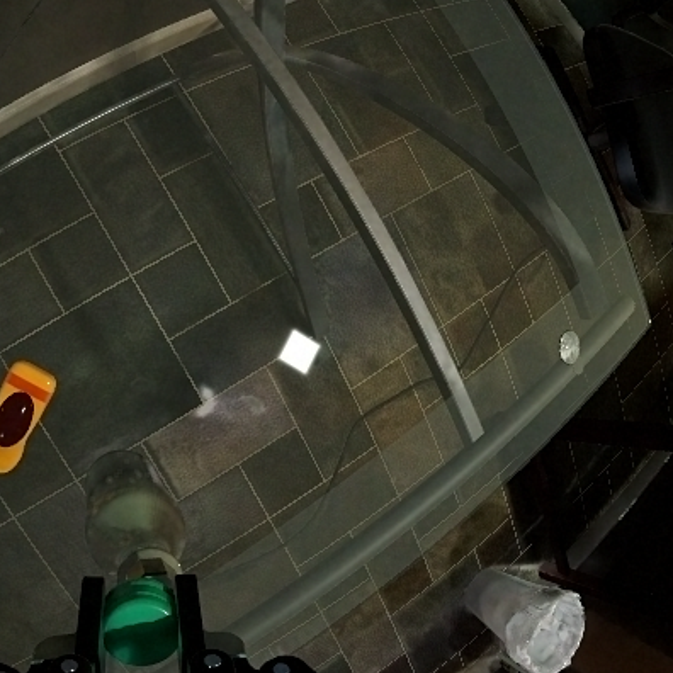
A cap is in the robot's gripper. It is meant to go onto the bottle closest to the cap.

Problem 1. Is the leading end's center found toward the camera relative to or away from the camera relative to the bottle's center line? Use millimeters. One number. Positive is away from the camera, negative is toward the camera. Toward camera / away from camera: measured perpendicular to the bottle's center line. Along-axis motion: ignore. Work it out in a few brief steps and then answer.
Leading end at [140, 609], bottle at [155, 595]
Gap along the axis ≈ 16.1 mm
Pushed straight on, it lands at [135, 589]
Its miss has a component of 11.4 px toward the camera
Scale that way ≈ 2.39 px/mm
Offset = 11.4 / 2.39 = 4.8 mm
=> -4.8
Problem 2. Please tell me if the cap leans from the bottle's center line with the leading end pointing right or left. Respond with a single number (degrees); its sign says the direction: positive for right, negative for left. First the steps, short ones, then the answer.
Leading end at [140, 609]
10 mm back along its center line: [141, 624]
If it were straight, that would be at [144, 623]
The difference has a component of 3.3 px left
At about 3.1 px/mm, that's 3.3 / 3.1 = 1.1 mm
Its back end leans asin(1.1 / 10) = 6° that way, so its leading end points right
=> 6
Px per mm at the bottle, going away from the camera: 2.4
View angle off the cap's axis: 30°
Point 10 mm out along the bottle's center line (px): [160, 607]
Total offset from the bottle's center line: 8.2 mm
